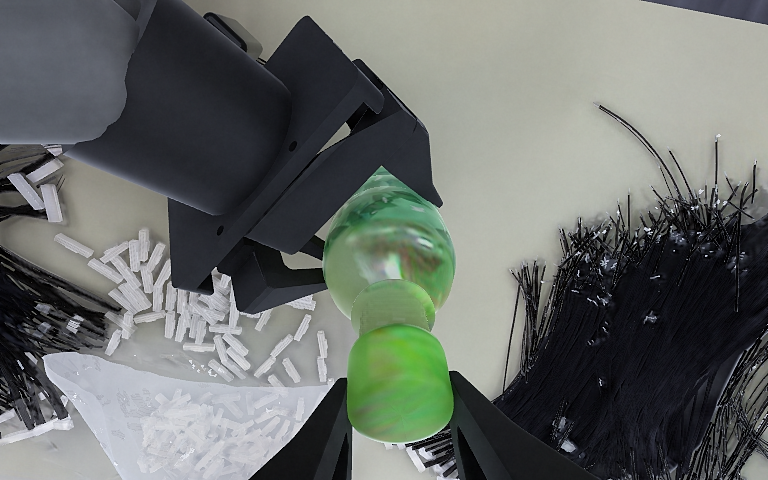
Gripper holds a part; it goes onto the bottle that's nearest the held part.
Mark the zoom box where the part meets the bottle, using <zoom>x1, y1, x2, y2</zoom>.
<zoom>320, 290, 510, 480</zoom>
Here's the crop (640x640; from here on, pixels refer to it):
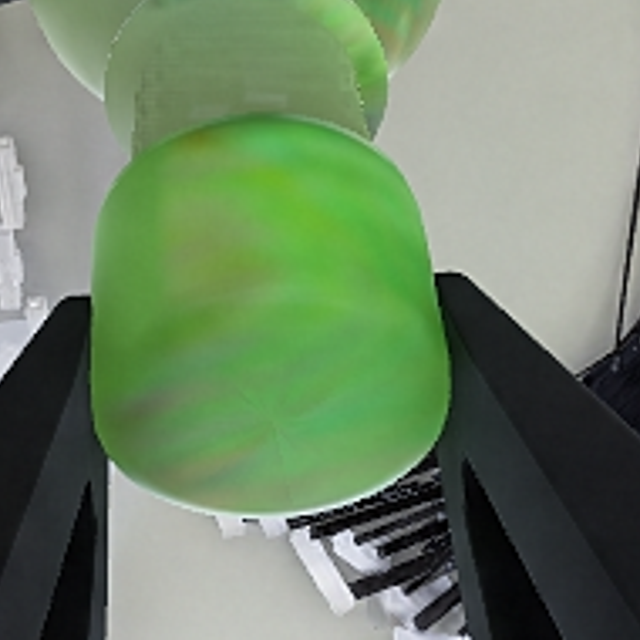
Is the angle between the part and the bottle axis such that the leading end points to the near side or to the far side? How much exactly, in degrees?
near side, 8°
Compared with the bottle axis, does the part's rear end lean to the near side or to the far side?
far side
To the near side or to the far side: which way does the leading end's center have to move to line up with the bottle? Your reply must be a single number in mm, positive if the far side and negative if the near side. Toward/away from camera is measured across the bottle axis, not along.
0.7
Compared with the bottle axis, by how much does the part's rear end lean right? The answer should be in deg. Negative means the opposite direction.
1
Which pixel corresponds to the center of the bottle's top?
(254,196)
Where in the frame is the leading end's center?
(256,231)
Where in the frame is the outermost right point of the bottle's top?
(380,189)
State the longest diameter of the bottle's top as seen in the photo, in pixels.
250 px
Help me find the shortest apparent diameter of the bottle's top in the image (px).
200 px
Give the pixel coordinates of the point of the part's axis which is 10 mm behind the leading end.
(264,322)
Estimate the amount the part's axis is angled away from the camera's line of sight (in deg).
49°
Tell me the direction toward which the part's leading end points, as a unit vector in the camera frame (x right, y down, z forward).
[-0.04, -0.51, 0.86]
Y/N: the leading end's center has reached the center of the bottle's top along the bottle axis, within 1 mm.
no
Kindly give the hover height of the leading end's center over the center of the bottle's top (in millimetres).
5.6 mm
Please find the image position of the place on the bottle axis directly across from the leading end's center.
(256,237)
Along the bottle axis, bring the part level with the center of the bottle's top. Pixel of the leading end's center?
(254,190)
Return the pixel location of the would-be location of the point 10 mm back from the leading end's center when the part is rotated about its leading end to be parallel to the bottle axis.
(261,311)
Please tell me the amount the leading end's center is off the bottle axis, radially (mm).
0.7 mm
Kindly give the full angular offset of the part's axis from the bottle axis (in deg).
8°
